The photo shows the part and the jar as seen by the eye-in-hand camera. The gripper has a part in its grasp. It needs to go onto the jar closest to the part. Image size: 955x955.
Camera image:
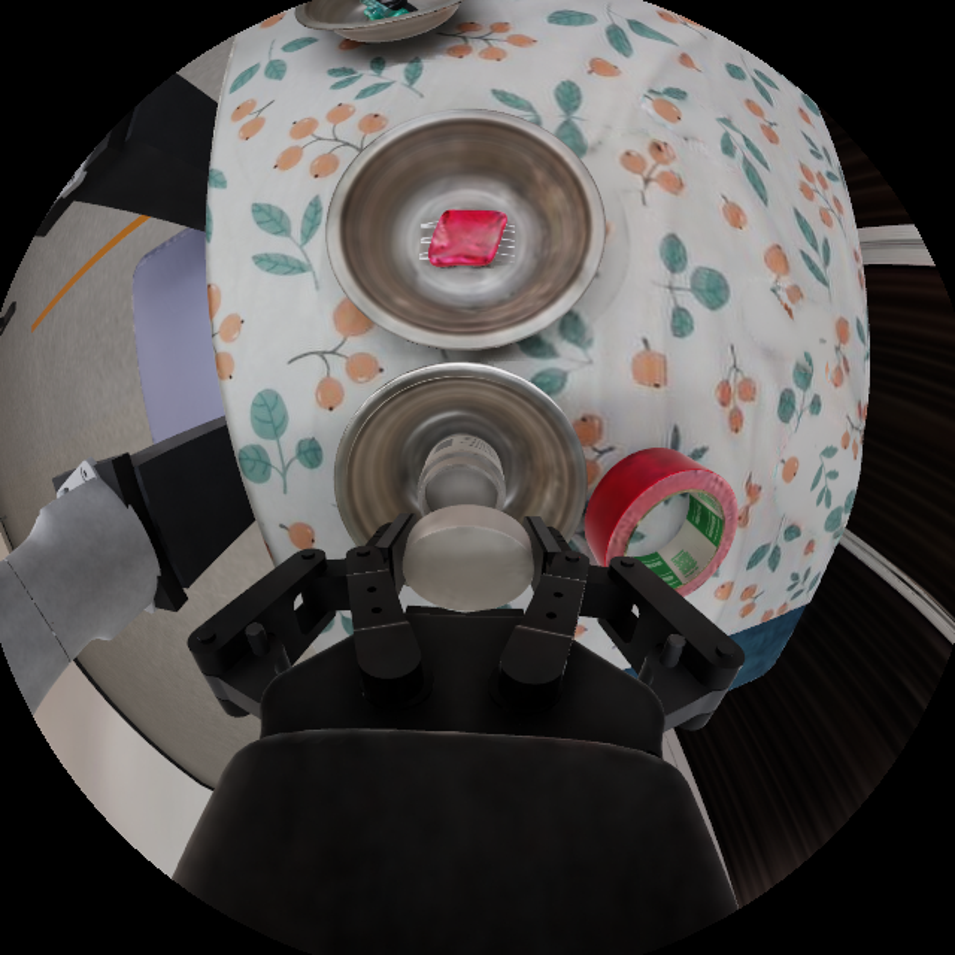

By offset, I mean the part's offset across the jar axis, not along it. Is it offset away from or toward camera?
Away
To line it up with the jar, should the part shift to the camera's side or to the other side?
the camera's side
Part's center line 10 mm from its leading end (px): [468, 571]
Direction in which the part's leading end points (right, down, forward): [0.01, -0.56, 0.83]
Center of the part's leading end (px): [468, 552]
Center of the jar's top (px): [460, 503]
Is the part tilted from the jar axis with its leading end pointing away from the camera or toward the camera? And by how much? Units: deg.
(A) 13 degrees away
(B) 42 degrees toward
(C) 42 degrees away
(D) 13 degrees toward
D
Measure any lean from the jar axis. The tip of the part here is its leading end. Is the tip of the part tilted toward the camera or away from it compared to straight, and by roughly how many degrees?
Toward the camera, 13°
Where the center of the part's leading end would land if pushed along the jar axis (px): [469, 510]
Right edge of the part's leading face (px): [530, 554]
